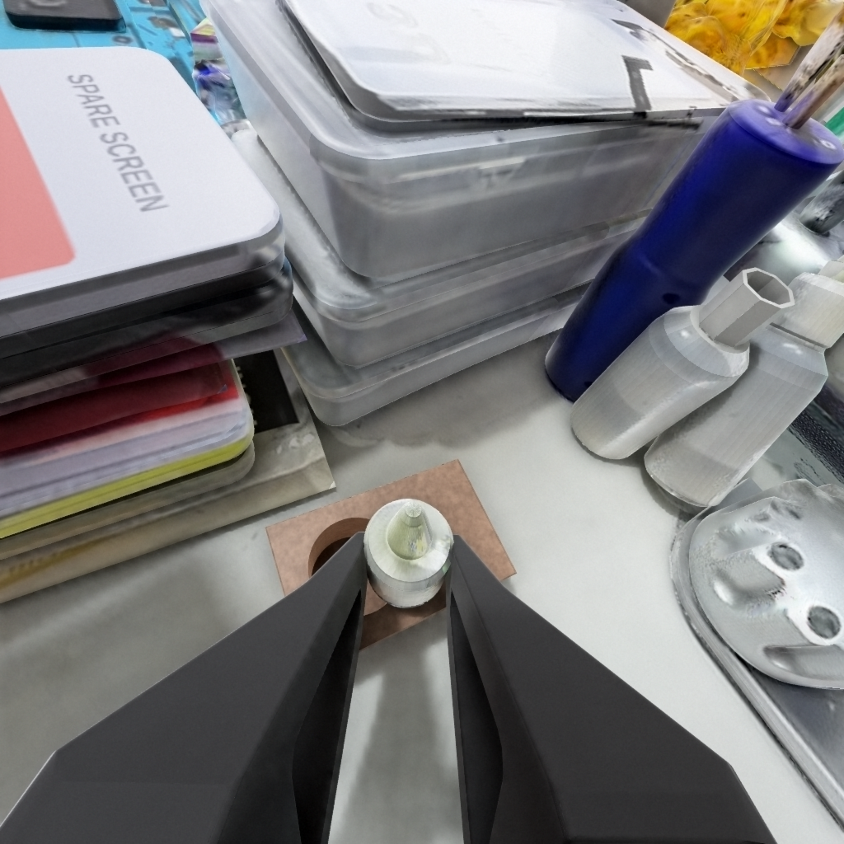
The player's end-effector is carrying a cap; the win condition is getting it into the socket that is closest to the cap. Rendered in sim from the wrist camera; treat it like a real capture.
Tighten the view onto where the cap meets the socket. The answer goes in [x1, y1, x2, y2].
[220, 440, 480, 700]
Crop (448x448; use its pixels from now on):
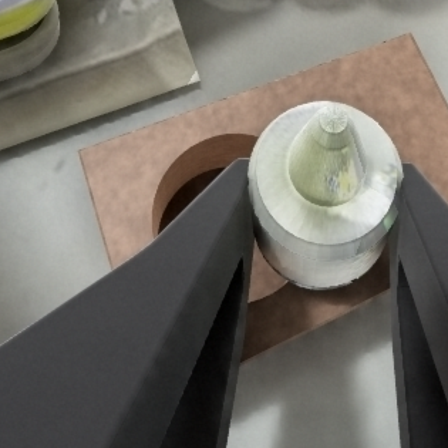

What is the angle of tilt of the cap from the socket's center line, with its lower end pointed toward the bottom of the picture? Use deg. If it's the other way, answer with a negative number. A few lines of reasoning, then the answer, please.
Lower end at (319, 217)
30 mm back along its center line: (325, 144)
If it were straight, that would be at (356, 171)
The difference has a component of 26.0 px toward the top of the picture
At about 7.72 px/mm, that's 26.0 / 7.72 = 3.4 mm
Its top leans asin(3.4 / 30) = 7° that way, so its lower end points toward the bottom of the picture
Final answer: 7

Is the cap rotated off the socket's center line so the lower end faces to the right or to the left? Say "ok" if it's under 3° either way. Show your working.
Lower end at (319, 217)
30 mm back along its center line: (325, 144)
If it were straight, that would be at (356, 171)
The difference has a component of 30.3 px to the left
At about 7.61 px/mm, that's 30.3 / 7.61 = 4.0 mm
Its top leans asin(4.0 / 30) = 8° that way, so its lower end points to the right
Final answer: Right

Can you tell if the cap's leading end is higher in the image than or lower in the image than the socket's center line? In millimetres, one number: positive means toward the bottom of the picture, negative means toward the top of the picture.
1.3

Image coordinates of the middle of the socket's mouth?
(235, 214)

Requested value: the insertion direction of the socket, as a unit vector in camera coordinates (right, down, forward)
[-0.19, 0.49, 0.85]

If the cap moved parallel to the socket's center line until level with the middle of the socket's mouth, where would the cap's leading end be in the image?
(313, 225)
